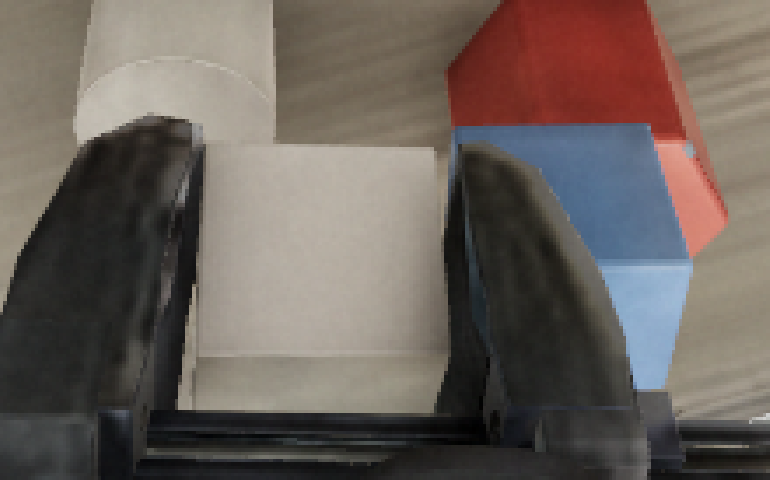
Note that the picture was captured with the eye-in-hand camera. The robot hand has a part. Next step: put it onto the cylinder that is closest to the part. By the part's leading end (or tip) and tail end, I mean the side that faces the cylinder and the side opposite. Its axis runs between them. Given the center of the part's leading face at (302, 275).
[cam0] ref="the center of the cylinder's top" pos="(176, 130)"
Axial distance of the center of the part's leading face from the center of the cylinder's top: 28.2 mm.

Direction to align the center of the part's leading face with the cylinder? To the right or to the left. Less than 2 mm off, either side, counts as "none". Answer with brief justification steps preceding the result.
Leading end at (302, 275), cylinder at (176, 130)
Gap along the axis ≈ 28.2 mm
Pushed straight on, it lands at (298, 136)
Its miss has a component of 121.9 px to the right
Scale that way ≈ 6.58 px/mm
Offset = 121.9 / 6.58 = 18.5 mm
Final answer: Left
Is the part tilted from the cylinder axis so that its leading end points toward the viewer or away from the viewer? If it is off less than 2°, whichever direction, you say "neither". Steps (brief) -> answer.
If it were straight, the part would be seen about 49° from end-on
It's seen about 59° from end-on
Its tail end leans 59 - 49 = 10° away from the viewer, so its leading end points toward the viewer
Final answer: Toward
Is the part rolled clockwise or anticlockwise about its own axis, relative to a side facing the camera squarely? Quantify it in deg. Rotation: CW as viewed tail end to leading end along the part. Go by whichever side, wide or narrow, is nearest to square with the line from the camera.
Clockwise, 5°
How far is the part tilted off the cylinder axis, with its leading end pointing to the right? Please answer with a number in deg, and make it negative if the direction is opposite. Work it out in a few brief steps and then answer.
Leading end at (302, 275)
10 mm back along its center line: (302, 340)
If it were straight, that would be at (303, 332)
The difference has a component of 0.3 px to the left
At about 7.47 px/mm, that's 0.3 / 7.47 = 0.0 mm
Its tail end leans asin(0.0 / 10) = 0° that way
Final answer: 0
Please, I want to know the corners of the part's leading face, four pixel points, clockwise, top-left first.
(203, 140), (436, 146), (378, 380), (191, 382)
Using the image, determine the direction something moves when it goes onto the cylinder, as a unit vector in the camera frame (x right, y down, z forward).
[-0.13, -0.61, 0.78]
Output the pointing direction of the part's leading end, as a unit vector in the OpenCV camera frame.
[-0.10, -0.74, 0.67]
